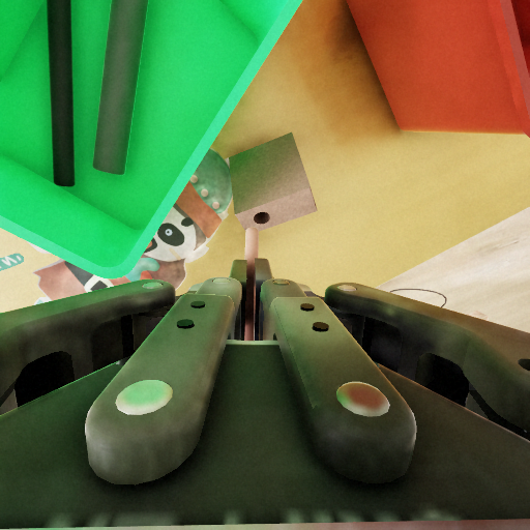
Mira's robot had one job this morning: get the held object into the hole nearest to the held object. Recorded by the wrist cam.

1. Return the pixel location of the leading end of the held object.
(252, 228)
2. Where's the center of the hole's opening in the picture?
(261, 218)
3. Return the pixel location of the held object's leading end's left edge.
(246, 228)
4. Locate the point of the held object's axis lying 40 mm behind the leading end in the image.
(249, 314)
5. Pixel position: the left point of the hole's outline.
(253, 219)
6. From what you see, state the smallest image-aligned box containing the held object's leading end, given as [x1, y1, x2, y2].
[246, 225, 258, 231]
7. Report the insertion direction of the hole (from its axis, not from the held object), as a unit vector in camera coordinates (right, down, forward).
[-0.13, -0.80, 0.59]
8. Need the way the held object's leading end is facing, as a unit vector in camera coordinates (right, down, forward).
[0.01, -0.91, 0.41]
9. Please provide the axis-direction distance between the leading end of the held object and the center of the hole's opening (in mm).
6.0 mm
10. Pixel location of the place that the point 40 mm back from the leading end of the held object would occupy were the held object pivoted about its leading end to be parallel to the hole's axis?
(263, 304)
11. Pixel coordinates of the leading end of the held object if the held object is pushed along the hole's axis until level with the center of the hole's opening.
(251, 219)
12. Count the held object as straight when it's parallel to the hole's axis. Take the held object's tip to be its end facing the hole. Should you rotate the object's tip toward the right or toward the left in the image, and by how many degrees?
Toward the left, 9°
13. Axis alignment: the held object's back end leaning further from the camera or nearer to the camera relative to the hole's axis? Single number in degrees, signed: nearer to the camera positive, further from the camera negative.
-12
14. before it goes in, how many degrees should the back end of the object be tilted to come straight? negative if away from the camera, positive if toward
+12°
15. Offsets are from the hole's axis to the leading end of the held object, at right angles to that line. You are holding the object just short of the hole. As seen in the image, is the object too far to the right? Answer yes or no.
No
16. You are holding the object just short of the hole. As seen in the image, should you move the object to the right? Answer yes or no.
Yes
